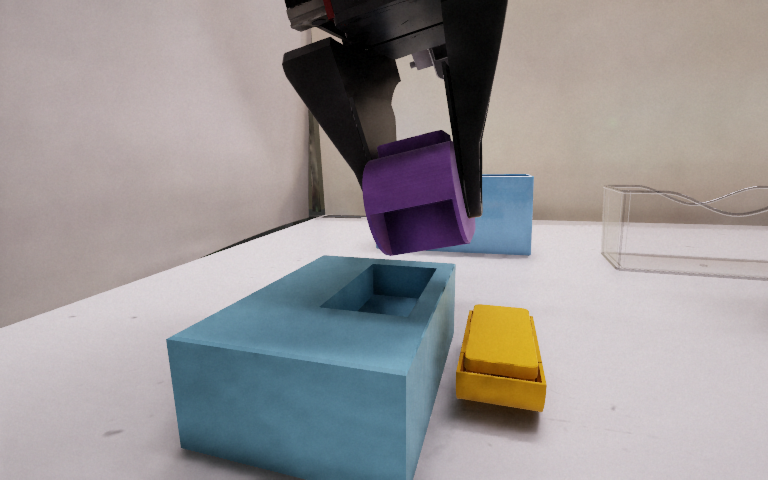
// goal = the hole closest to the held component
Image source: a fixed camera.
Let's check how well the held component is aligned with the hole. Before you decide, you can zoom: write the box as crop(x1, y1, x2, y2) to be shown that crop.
crop(290, 20, 670, 400)
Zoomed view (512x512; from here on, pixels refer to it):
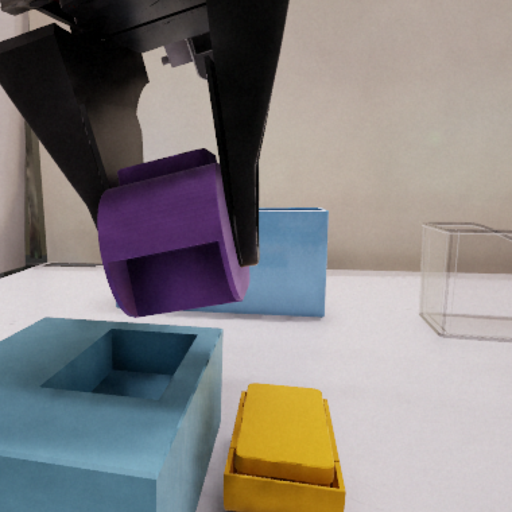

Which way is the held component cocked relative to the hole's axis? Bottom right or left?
right

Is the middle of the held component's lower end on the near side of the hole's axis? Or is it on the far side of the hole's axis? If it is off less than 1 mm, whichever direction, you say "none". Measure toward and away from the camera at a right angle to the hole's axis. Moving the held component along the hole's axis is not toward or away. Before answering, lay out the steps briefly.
Bottom at (195, 300), hole at (130, 356)
Gap along the axis ≈ 22.2 mm
Pushed straight in, it lands at (194, 367)
Its miss has a component of 10.1 px to the near side
Scale that way ≈ 0.98 px/mm
Offset = 10.1 / 0.98 = 10.3 mm
=> near side

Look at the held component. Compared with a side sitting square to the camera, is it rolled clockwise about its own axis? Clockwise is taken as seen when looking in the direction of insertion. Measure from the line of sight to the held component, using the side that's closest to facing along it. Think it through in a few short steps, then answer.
Across its bottom, its midline runs from (147, 307) to (246, 291)
Square to the camera, that would run from (145, 309) to (246, 290)
So it's rolled about 11° clockwise
=> yes

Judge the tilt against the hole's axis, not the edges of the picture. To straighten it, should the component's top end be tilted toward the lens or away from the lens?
Toward the lens, 4 degrees.

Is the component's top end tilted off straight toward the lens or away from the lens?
Away from the lens, 4 degrees.
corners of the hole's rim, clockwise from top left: (38, 387), (111, 328), (198, 334), (158, 400)
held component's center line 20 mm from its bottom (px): (182, 237)
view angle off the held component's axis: 81 degrees
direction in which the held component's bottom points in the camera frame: [0.21, 0.97, 0.12]
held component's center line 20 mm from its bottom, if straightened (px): (196, 235)
